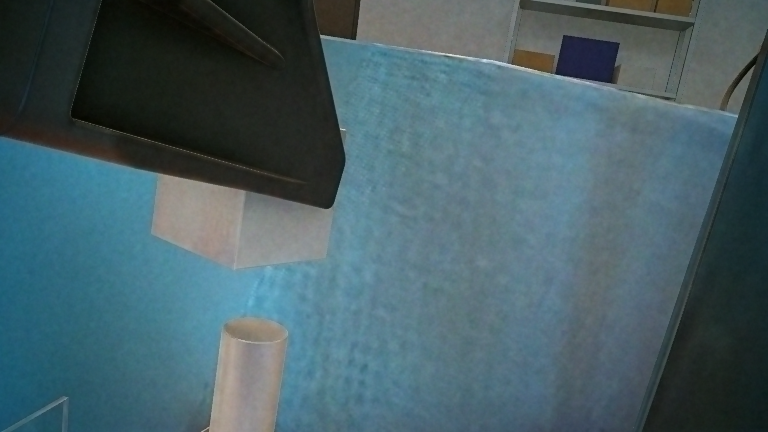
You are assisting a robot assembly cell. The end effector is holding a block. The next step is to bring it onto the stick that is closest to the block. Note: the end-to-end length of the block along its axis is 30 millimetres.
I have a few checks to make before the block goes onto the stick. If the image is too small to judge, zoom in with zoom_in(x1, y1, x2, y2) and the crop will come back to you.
zoom_in(110, 140, 380, 410)
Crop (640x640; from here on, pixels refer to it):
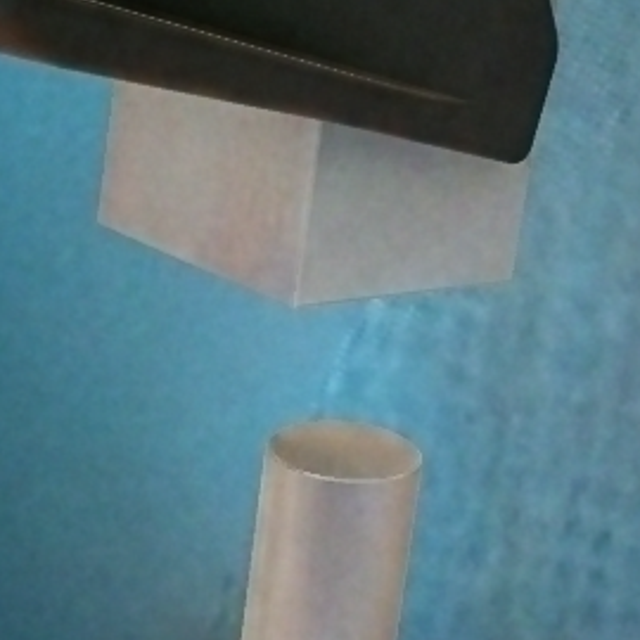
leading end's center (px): (308, 254)
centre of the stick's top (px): (345, 448)
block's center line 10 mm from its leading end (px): (323, 152)
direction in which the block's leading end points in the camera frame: [-0.18, 0.97, 0.16]
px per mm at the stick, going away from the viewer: 4.0
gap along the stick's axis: 18 mm
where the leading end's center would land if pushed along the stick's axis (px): (285, 431)
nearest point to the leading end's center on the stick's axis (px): (370, 269)
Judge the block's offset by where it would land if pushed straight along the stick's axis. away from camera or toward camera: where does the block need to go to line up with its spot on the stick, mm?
toward camera, 3 mm
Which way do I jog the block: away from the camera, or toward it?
toward
